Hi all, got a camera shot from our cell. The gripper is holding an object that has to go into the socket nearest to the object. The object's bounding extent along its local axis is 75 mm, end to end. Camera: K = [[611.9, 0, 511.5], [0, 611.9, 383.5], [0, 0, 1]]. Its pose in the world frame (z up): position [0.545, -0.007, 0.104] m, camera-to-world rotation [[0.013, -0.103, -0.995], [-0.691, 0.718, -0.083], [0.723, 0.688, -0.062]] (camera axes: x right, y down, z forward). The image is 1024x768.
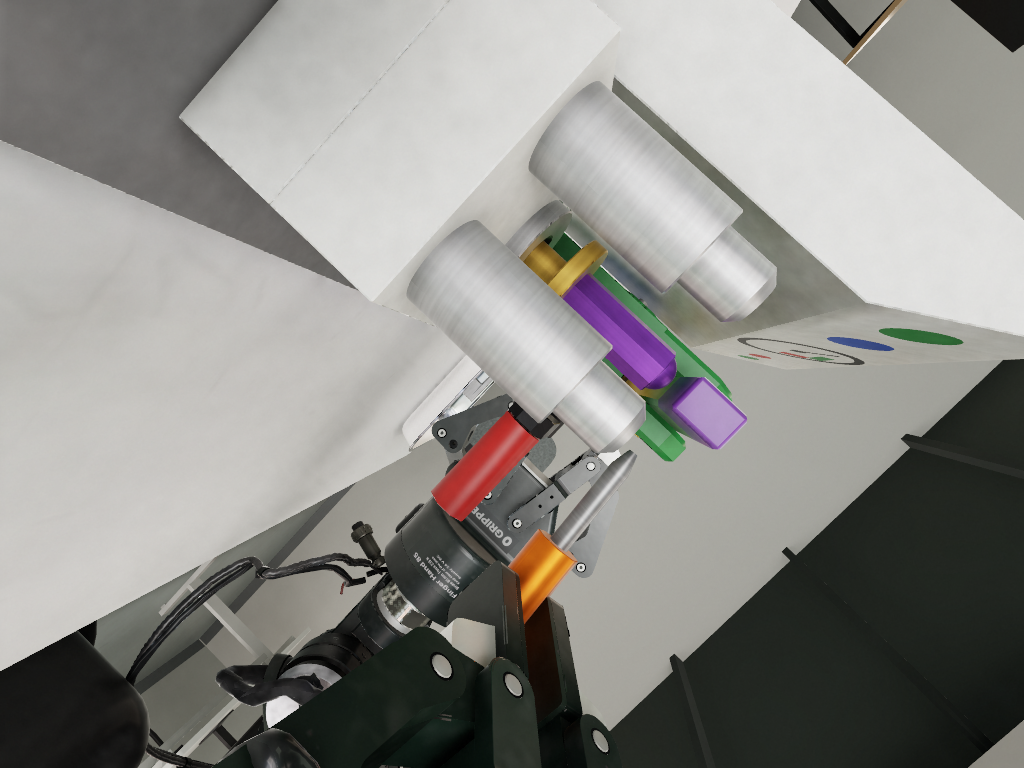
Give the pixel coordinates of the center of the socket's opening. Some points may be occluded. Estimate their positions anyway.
(636, 434)

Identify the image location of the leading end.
(633, 452)

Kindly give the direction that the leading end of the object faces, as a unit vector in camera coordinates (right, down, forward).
[0.64, -0.77, 0.03]

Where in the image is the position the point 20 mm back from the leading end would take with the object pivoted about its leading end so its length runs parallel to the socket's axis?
(583, 503)

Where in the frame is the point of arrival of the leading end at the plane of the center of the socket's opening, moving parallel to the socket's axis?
(644, 441)

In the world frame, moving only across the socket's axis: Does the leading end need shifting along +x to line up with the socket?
no

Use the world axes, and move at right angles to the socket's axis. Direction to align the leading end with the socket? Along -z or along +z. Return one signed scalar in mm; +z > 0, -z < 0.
-1.9

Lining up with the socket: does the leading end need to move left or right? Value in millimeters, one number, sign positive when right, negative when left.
-3.0

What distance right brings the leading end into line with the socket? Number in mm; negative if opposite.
-3.0

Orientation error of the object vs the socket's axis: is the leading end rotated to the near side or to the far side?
far side

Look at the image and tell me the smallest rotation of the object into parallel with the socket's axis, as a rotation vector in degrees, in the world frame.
[-4, -1, 5]

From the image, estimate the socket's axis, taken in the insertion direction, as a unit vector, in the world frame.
[0.15, -0.99, 0.00]

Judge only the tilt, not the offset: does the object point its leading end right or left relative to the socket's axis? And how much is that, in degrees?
5° left

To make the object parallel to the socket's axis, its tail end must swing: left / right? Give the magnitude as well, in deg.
5° left
